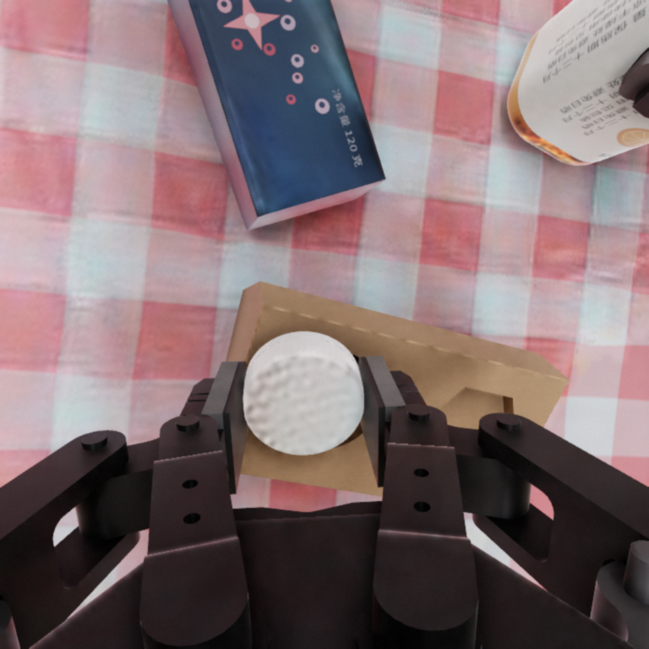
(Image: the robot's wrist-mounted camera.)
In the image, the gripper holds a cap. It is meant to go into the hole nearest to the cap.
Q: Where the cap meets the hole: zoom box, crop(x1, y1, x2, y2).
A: crop(170, 250, 450, 530)
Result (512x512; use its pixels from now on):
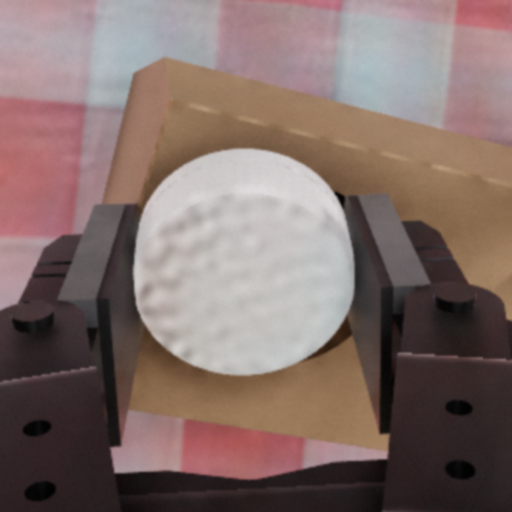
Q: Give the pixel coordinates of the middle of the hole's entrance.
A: (281, 278)
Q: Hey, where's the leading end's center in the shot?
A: (243, 244)
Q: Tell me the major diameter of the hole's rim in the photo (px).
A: 214 px
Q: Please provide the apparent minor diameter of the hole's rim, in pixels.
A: 180 px
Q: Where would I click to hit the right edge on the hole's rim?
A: (384, 250)
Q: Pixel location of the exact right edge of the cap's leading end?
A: (346, 221)
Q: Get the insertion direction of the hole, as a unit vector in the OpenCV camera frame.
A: [-0.15, -0.40, 0.90]
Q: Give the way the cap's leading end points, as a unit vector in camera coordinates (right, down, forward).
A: [-0.06, -0.41, 0.91]
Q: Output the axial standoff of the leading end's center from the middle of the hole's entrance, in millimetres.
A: 5.3 mm
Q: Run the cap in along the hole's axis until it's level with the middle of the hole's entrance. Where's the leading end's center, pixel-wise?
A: (239, 228)
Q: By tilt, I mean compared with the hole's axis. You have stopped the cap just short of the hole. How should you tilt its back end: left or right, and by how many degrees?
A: Right, 5°
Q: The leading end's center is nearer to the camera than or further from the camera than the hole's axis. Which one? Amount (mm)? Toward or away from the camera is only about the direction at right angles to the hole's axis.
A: nearer, 12.0 mm
